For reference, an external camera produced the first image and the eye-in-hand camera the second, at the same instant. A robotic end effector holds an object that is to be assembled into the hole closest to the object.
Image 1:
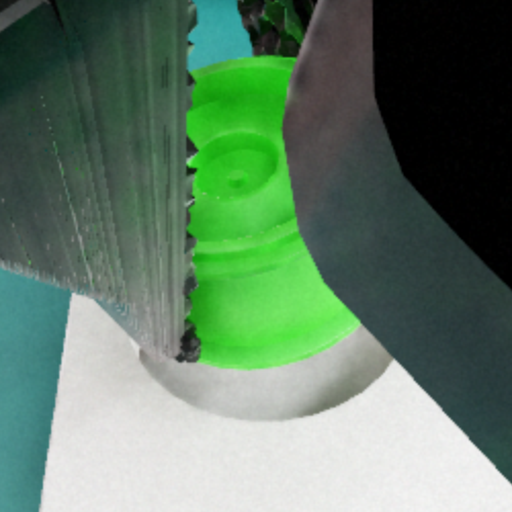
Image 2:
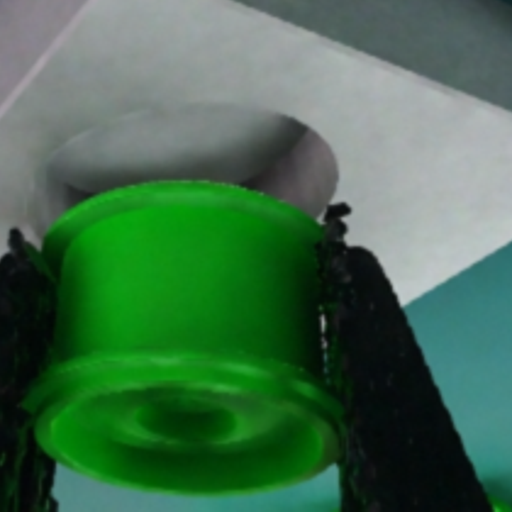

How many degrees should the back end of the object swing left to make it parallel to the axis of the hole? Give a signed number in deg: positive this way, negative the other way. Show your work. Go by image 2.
Leading end at (189, 255)
20 mm back along its center line: (185, 427)
If it were straight, that would be at (214, 429)
The difference has a component of 28.8 px left
At about 9.75 px/mm, that's 28.8 / 9.75 = 3.0 mm
Its back end leans asin(3.0 / 20) = 9° that way, so its leading end points right
Answer: -9
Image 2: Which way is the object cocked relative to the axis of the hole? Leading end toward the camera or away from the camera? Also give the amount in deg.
Away, 2 degrees
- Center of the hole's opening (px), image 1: (264, 304)
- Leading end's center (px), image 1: (261, 265)
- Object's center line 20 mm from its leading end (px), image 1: (232, 158)
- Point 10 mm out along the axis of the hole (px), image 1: (262, 255)
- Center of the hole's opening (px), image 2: (181, 199)
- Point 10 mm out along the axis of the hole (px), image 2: (192, 273)
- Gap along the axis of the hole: 7.8 mm
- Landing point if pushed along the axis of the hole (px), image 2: (180, 198)
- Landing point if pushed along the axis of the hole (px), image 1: (262, 303)
